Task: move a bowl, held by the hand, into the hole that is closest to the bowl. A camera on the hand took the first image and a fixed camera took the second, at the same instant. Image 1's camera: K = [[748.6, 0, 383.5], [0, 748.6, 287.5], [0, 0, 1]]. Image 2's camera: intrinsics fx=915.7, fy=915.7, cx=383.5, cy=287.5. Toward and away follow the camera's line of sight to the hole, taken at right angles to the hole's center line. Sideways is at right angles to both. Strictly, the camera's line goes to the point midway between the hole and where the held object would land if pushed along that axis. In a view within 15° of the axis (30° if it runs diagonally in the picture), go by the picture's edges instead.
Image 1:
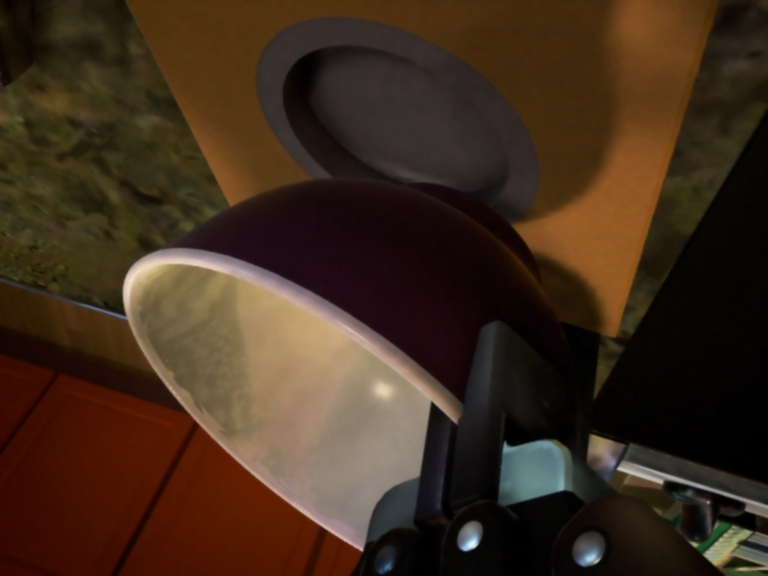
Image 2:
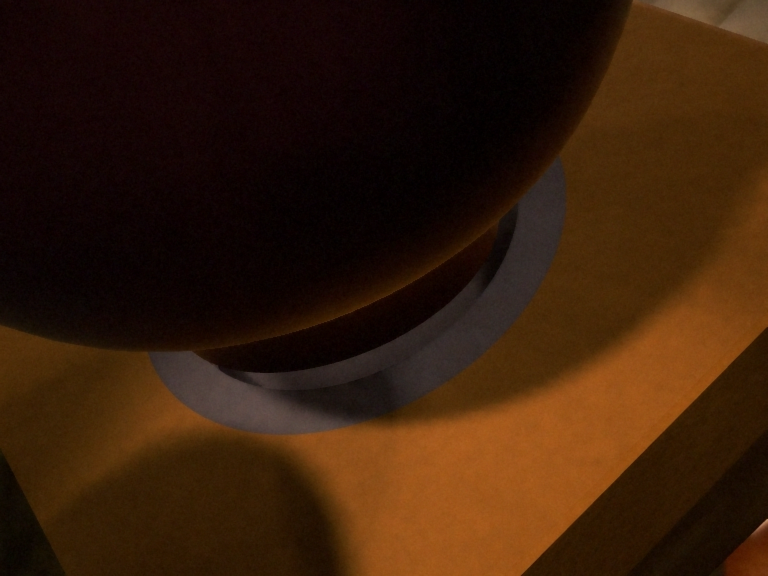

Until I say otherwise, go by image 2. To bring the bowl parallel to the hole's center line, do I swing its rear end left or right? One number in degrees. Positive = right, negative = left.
-8

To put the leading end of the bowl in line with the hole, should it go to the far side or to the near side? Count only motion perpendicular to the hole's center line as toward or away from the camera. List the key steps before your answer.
Image 2: leading end at (331, 250), hole at (341, 233)
Image 1: leading end at (454, 258), hole at (392, 143)
Let g be the gap along the axis, d the offset away from image 2's camera, and s the offset to the right in image 2
s ≈ -2.9 mm
In image 2 it looks -1.4 mm out along the axis: 0.74 g + 0.67 d + 0.01 s = -1.4
In image 1 it looks 29.7 mm across the axis (right is positive): -0.98 d - 0.19 s = 29.7
Solving: g = 25.1 mm, d = -29.7 mm
Final answer: far side

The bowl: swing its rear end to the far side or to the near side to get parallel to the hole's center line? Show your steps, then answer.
Leading end at (331, 250)
30 mm back along its center line: (255, 72)
If it were straight, that would be at (238, 102)
The difference has a component of 21.1 px to the far side
At about 4.18 px/mm, that's 21.1 / 4.18 = 5.0 mm
Its rear end leans asin(5.0 / 30) = 10° that way, so its leading end points to the near side
Final answer: near side
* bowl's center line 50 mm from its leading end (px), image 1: (352, 396)
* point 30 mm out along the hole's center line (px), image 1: (347, 225)
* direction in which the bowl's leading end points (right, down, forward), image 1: [0.53, -0.67, 0.51]
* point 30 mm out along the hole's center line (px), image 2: (272, 120)
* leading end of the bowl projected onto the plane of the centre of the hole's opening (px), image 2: (389, 341)
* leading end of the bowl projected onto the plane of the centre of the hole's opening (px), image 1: (486, 189)
